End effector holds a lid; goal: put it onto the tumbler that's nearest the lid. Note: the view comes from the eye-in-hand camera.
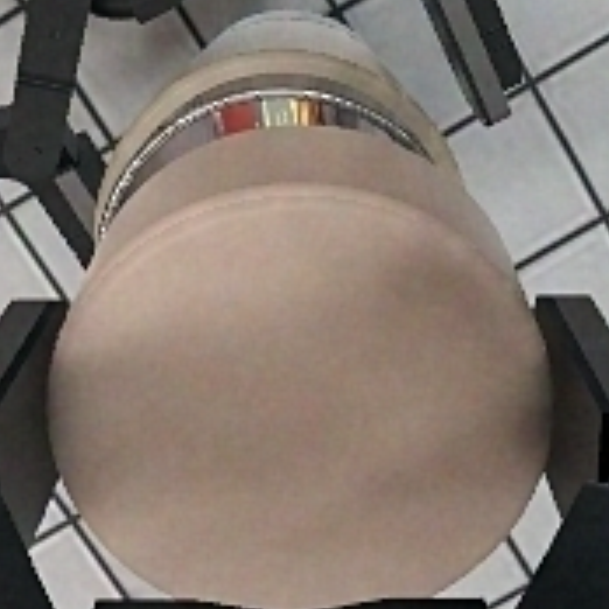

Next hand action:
Tilt the lid's tail end 9 deg toward the camera, pivoting on its leading end. Move the lid 3.1 mm left and 6.8 mm toward the camera. Then slide it straight on.
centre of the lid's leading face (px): (302, 332)
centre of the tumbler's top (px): (281, 272)
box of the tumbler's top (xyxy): [94, 85, 469, 448]
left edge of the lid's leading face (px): (82, 329)
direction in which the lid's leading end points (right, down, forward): [0.00, -0.34, 0.94]
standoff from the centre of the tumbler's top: 7.8 mm
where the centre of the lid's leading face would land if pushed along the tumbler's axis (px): (301, 315)
